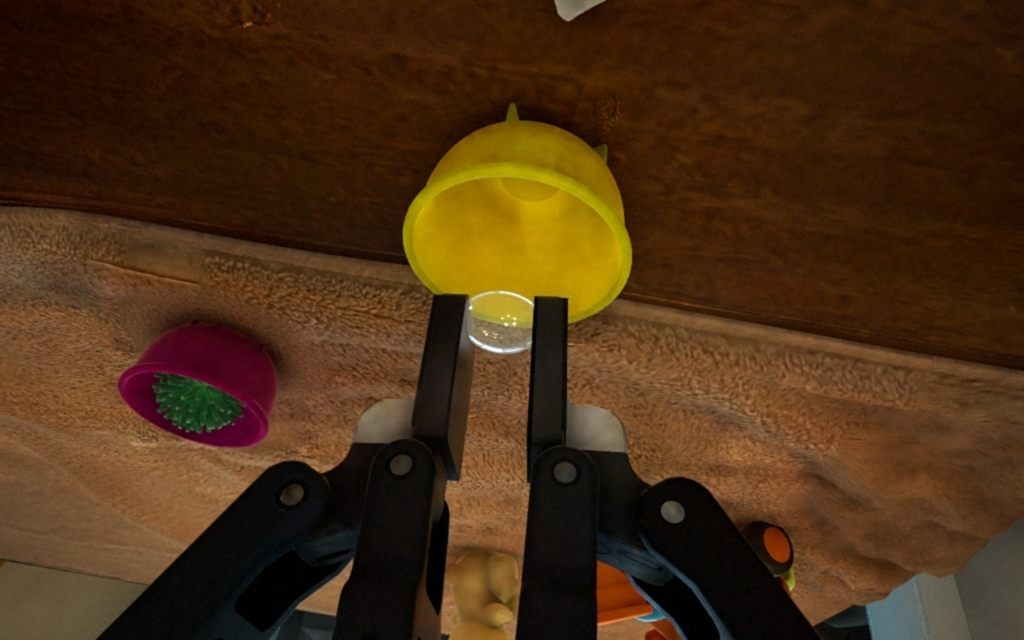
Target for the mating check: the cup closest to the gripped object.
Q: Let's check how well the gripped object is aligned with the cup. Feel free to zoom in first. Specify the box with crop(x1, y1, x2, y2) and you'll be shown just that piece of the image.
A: crop(350, 0, 730, 380)
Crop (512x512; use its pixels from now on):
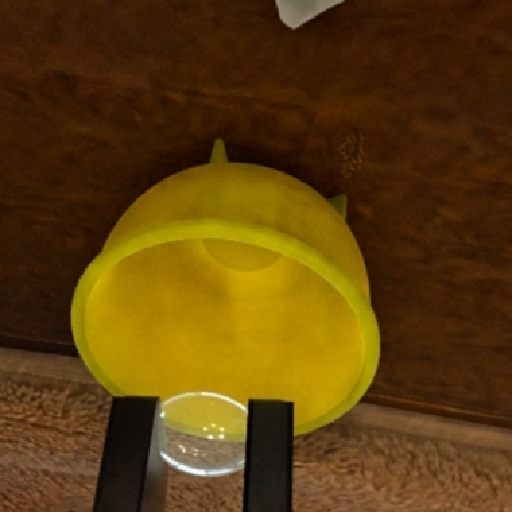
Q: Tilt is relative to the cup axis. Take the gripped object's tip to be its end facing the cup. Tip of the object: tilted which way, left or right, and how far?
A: 4° to the left
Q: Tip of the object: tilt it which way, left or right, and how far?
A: 4° to the right
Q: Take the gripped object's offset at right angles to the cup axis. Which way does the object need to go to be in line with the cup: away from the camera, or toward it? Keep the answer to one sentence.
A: It needs to go away from the camera.
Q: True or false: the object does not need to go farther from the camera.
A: False
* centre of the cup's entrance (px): (222, 350)
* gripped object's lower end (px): (206, 422)
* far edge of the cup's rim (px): (206, 432)
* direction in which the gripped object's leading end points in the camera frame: [0.06, -0.77, 0.64]
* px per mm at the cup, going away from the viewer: 3.5
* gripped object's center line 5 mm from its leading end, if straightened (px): (201, 444)
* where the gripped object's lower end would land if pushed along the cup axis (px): (223, 332)
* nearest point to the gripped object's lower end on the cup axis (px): (205, 438)
